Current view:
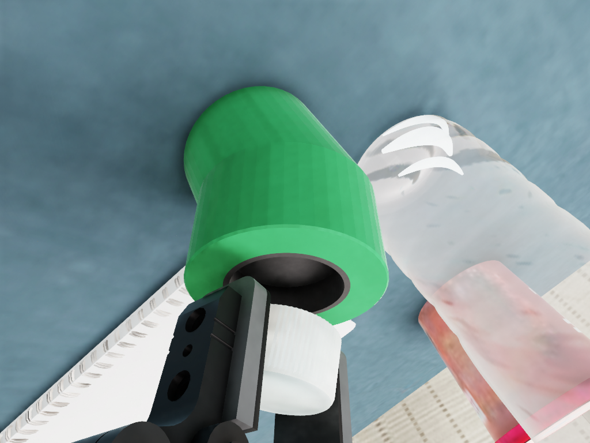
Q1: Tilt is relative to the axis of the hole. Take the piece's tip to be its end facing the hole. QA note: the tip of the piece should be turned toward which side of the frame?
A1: Left
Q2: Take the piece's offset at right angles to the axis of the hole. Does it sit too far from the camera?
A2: Yes.
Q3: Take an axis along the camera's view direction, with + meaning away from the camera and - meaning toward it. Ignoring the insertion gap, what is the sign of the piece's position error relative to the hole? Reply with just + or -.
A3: +
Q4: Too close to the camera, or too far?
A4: Too far.
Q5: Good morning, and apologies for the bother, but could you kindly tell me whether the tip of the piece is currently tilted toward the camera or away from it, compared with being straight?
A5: Away
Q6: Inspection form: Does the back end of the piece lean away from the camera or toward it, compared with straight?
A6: The back end leans 2° toward the camera.
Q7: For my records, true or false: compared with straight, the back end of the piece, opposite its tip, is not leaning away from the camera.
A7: True
